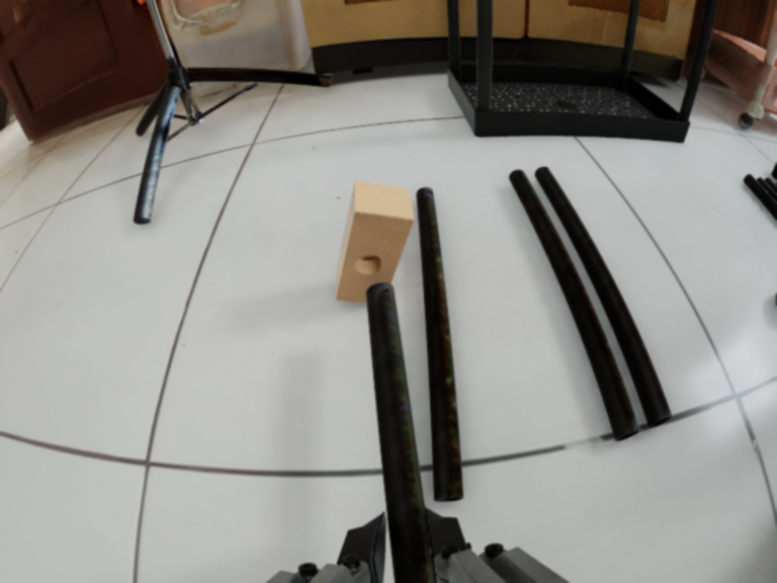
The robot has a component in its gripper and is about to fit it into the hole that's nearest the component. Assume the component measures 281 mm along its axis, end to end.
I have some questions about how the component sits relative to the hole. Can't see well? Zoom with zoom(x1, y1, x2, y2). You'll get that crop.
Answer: zoom(300, 210, 470, 380)
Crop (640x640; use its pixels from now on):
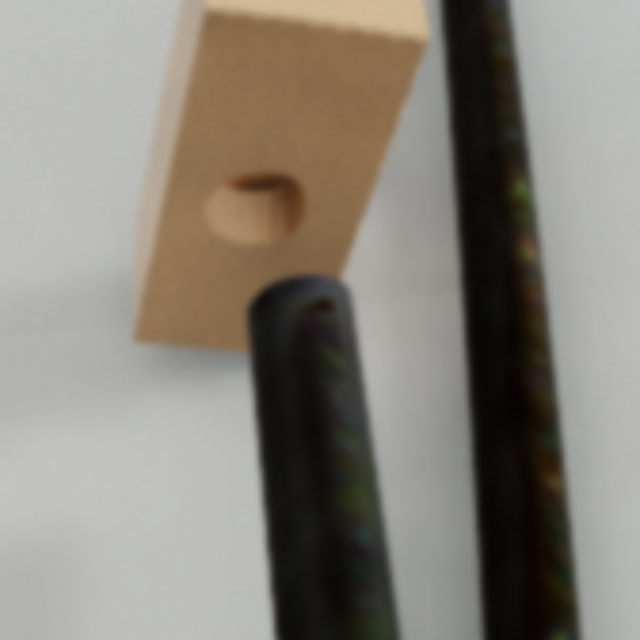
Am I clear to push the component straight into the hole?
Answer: Not yet. Move the component 7 mm to the left and 4 mm further from the camera. Then slide it straight in.
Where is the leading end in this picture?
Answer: (301, 309)
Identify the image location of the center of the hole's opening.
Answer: (257, 208)
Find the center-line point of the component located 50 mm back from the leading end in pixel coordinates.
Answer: (330, 562)
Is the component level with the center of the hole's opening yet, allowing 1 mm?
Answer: no
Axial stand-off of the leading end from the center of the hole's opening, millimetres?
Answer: 28 mm
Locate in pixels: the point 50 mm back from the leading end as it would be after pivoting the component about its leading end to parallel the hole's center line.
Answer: (321, 567)
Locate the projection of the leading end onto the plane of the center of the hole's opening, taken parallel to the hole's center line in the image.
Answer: (291, 192)
